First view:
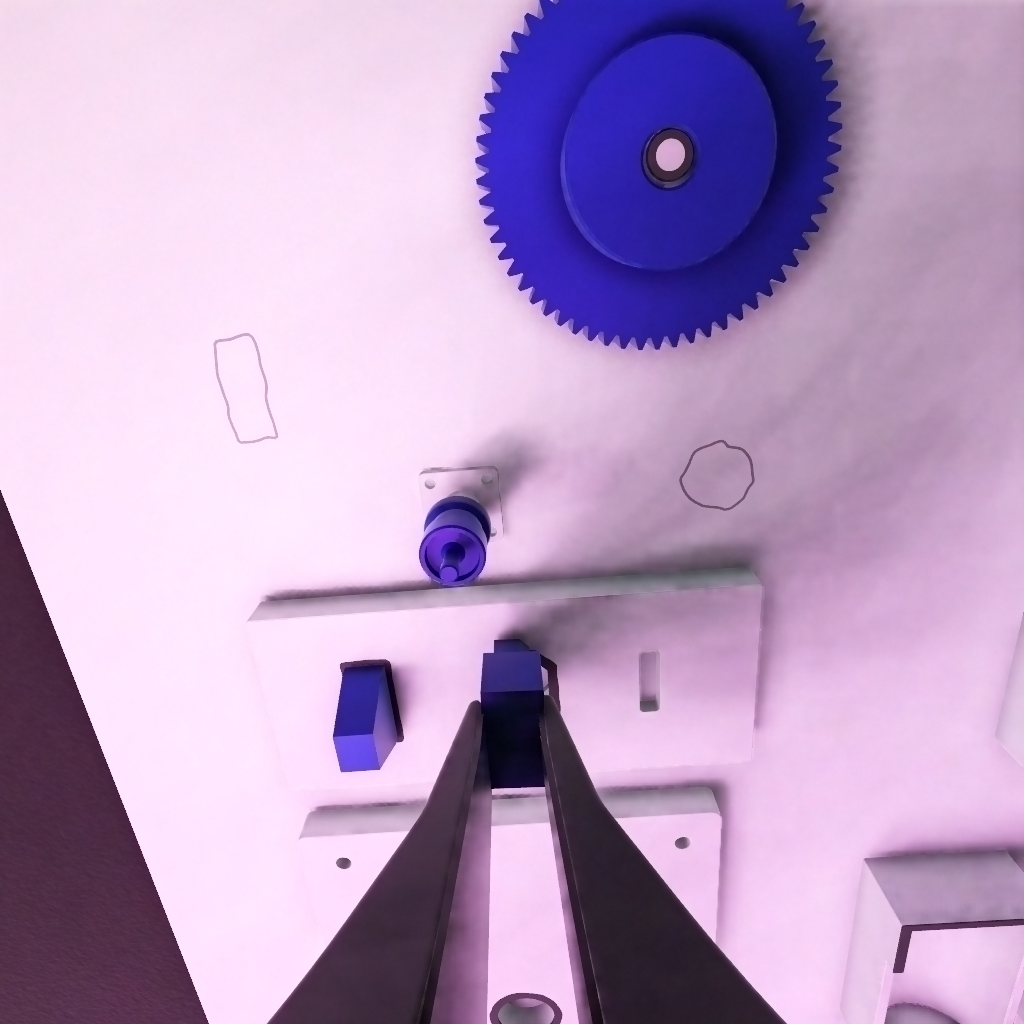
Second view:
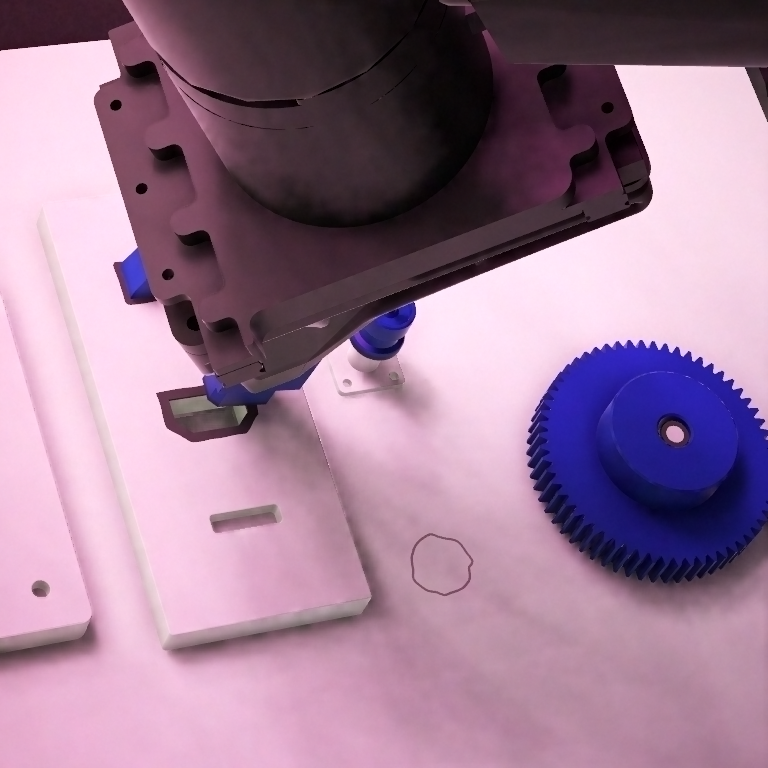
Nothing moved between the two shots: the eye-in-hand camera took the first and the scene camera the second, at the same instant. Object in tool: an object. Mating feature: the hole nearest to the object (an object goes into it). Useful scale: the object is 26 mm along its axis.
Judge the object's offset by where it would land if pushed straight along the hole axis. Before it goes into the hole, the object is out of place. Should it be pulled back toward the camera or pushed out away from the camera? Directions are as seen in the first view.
Pushed out
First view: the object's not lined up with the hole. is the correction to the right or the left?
to the right
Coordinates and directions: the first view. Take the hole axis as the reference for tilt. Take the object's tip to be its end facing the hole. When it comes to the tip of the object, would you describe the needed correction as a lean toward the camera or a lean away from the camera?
Toward
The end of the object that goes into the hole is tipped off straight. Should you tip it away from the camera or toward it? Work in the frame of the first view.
toward
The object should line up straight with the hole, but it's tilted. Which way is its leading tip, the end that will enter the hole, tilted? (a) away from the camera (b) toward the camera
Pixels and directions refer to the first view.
a
